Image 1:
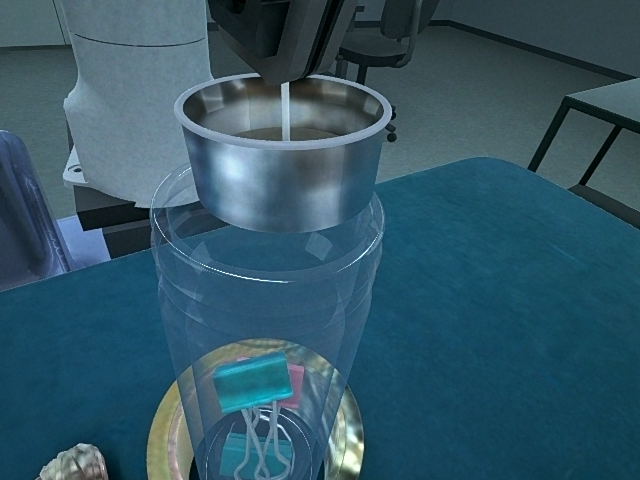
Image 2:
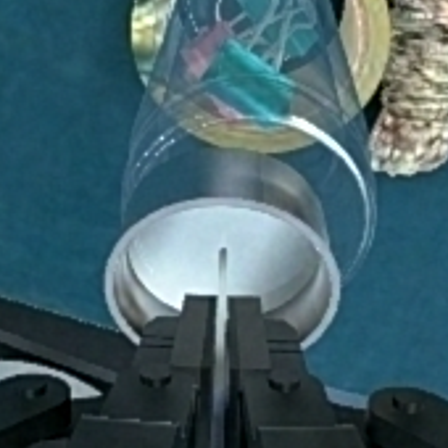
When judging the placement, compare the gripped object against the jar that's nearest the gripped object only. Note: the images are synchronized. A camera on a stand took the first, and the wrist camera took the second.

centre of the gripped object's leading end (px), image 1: [286, 181]
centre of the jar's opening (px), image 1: [273, 198]
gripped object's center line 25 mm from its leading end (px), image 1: [285, 87]
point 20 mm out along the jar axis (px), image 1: [276, 127]
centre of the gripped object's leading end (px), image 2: [224, 231]
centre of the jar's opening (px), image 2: [248, 225]
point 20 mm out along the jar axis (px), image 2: [247, 275]
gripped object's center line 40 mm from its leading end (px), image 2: [219, 358]
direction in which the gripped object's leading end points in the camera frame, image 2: [0.02, -0.62, 0.78]
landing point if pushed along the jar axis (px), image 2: [224, 225]
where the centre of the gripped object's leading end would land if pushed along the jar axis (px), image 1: [286, 190]

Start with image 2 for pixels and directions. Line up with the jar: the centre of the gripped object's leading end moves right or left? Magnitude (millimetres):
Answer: right, 5.6 mm

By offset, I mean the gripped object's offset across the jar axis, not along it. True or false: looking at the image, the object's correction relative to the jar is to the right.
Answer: True

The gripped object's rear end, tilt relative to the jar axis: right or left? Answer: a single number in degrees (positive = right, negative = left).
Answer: +1.2

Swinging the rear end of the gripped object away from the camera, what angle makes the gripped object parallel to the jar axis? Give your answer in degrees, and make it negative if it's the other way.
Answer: -4.9

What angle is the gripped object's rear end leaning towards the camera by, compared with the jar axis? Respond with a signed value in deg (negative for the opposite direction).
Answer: -4.9

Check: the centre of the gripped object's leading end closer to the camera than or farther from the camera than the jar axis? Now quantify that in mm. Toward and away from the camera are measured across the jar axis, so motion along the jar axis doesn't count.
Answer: farther, 0.4 mm

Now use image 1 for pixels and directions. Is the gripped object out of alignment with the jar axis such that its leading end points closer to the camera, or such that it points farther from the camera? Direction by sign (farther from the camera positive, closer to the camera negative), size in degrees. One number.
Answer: -2.4
